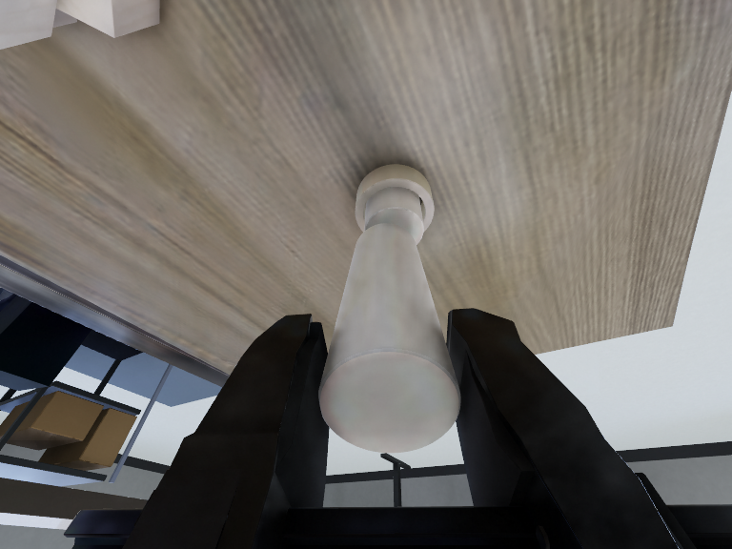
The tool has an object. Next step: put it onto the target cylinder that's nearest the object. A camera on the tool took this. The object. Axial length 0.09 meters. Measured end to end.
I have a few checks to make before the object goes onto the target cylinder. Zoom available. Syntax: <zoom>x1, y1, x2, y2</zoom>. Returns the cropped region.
<zoom>200, 90, 610, 500</zoom>
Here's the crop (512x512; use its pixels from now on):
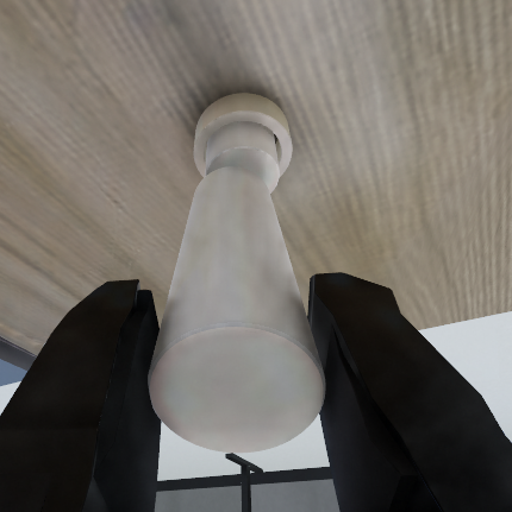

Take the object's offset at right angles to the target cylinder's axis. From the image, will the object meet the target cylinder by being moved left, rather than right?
No

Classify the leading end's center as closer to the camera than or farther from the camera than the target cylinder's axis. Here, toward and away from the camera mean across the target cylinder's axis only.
Farther

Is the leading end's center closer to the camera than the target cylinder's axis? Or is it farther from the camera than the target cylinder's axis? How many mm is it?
4.5 mm farther

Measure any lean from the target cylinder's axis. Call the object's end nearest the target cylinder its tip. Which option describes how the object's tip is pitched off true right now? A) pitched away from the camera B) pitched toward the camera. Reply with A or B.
A

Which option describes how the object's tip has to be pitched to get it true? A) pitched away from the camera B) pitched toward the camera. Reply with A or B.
B

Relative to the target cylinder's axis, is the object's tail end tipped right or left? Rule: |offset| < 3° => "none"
none
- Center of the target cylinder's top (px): (242, 178)
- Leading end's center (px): (231, 204)
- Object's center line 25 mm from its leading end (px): (232, 231)
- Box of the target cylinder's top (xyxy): [205, 147, 280, 205]
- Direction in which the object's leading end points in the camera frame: [0.05, -0.42, 0.91]
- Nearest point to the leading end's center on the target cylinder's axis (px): (242, 194)
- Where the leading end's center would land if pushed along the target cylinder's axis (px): (231, 187)
